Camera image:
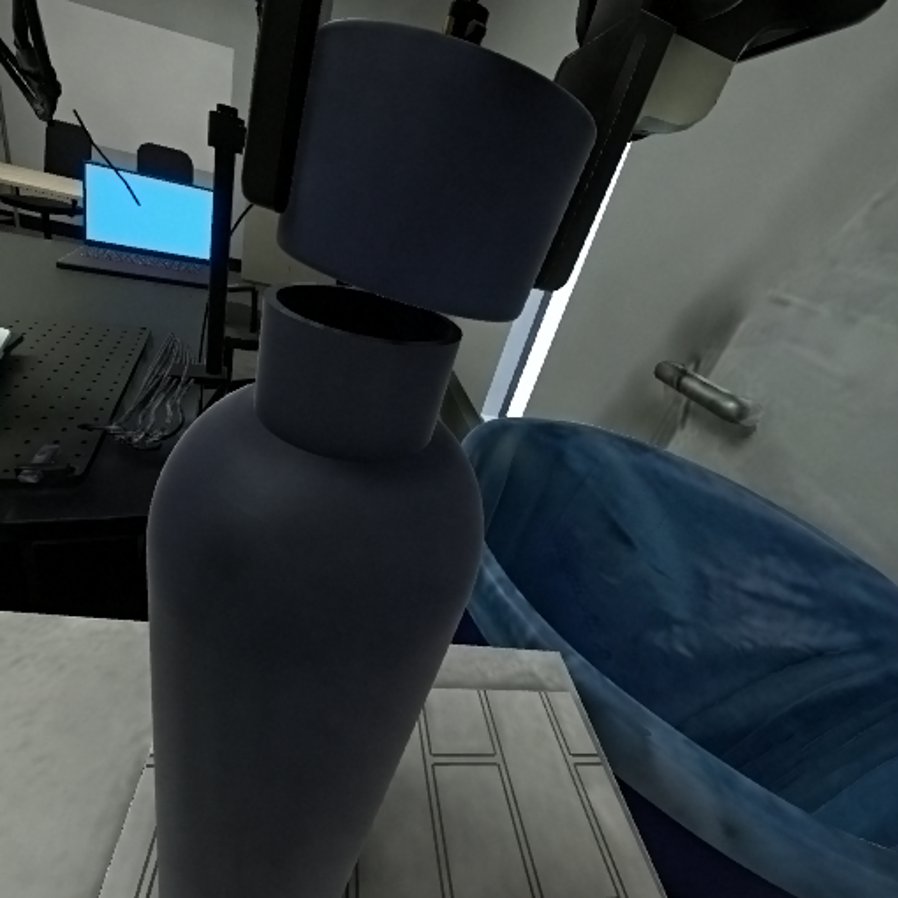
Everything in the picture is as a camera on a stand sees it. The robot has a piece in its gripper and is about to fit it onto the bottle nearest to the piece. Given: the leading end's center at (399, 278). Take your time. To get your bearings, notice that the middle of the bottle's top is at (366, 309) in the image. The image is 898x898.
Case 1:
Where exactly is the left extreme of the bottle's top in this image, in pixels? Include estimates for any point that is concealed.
(267, 286)

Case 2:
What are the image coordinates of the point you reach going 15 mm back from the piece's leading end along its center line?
(427, 184)

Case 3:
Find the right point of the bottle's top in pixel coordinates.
(462, 331)

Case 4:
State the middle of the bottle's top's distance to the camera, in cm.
7.9 cm

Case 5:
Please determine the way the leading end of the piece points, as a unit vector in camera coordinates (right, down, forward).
[-0.28, 0.87, 0.40]

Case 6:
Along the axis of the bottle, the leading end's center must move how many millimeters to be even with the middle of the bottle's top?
7.1 mm

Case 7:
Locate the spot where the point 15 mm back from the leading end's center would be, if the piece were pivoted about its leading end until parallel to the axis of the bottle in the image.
(421, 183)

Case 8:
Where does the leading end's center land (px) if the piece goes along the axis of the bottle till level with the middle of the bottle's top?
(390, 318)

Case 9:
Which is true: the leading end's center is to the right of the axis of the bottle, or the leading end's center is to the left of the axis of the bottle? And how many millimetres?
4.7 mm right

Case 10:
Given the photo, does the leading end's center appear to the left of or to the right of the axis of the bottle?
right

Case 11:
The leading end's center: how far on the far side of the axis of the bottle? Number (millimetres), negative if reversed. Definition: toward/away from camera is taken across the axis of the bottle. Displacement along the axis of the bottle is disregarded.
-2.5

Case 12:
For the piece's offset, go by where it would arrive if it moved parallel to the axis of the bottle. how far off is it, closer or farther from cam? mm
closer, 2.5 mm

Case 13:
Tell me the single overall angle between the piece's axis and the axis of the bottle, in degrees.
4
